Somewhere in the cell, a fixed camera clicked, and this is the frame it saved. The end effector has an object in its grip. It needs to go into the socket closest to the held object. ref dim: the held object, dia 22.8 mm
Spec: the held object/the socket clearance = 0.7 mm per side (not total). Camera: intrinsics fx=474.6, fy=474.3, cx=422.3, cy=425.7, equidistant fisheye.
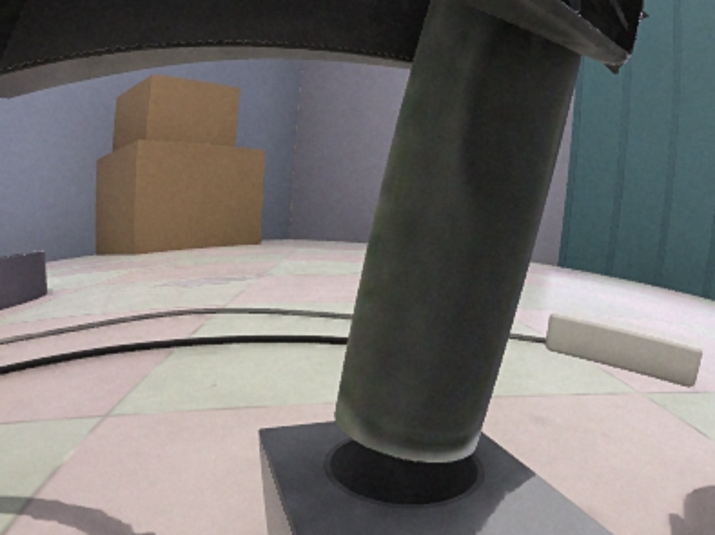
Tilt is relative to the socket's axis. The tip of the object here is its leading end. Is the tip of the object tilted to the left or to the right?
The tip is tilted to the left.
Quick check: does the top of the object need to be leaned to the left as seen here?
Yes.
